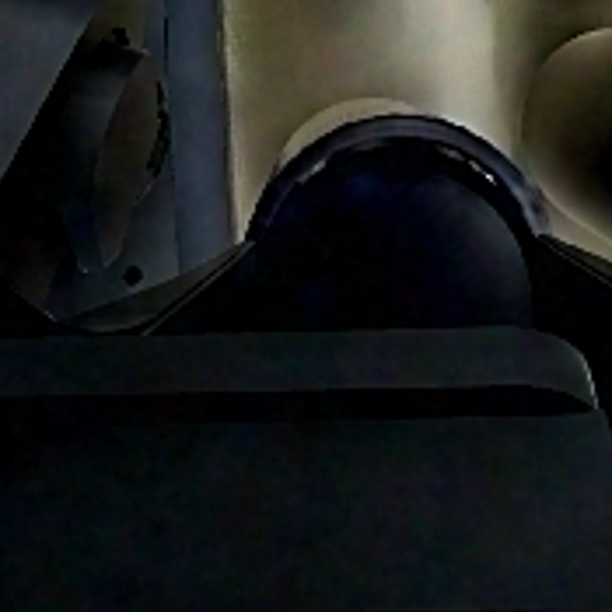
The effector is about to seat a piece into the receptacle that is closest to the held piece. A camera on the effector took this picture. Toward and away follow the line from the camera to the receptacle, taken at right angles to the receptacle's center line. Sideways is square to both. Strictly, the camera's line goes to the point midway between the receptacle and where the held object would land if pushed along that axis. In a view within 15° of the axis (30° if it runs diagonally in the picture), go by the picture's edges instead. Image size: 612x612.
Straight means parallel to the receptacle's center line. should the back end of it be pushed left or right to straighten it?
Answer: right

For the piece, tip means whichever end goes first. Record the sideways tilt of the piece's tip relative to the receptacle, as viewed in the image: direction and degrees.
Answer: Right, 4°

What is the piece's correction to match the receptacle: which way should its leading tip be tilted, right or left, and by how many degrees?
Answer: Left, 4 degrees

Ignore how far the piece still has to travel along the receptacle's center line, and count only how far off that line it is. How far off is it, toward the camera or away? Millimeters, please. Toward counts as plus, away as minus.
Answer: +2.8 mm

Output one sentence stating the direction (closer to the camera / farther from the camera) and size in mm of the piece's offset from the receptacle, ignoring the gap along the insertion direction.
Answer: The piece is 2.8 mm closer to the camera.

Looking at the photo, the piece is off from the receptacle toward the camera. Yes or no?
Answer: Yes
